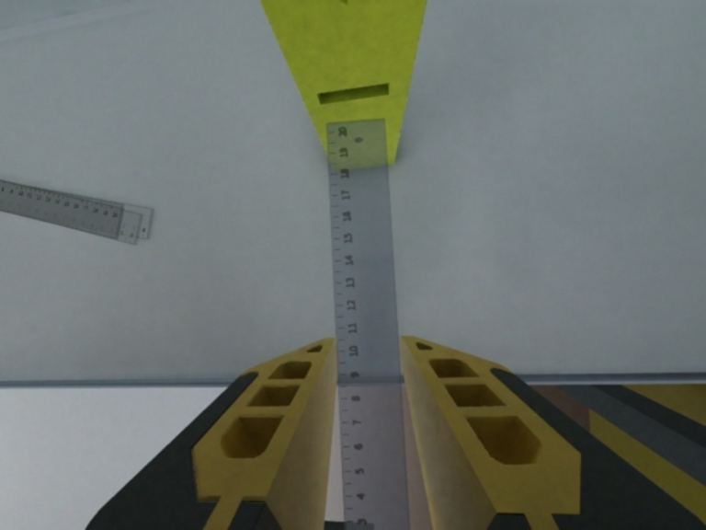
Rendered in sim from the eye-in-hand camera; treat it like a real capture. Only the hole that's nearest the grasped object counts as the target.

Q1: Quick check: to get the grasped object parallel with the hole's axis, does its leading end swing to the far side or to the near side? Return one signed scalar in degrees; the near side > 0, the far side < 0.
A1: 3

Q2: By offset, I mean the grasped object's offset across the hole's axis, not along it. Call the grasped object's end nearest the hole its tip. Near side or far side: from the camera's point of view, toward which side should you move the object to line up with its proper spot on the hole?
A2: Near side

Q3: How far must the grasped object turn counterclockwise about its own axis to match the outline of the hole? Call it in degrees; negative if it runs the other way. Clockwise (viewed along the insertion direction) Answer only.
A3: 3

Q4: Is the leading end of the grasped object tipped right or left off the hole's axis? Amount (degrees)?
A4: 0°

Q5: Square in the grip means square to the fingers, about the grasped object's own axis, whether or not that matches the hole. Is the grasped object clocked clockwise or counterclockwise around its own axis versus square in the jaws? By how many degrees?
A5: Clockwise, 1°
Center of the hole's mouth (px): (353, 94)
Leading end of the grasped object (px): (355, 121)
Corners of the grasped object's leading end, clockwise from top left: (326, 122), (385, 117), (384, 120), (326, 125)
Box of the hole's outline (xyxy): [316, 82, 390, 104]
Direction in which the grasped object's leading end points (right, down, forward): [-0.05, -1.00, 0.06]
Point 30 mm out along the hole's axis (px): (357, 161)
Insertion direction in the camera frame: [-0.06, -1.00, 0.00]
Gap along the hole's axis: 9 mm
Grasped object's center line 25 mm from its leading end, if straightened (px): (358, 174)
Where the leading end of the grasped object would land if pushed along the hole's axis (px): (354, 102)
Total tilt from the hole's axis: 3°
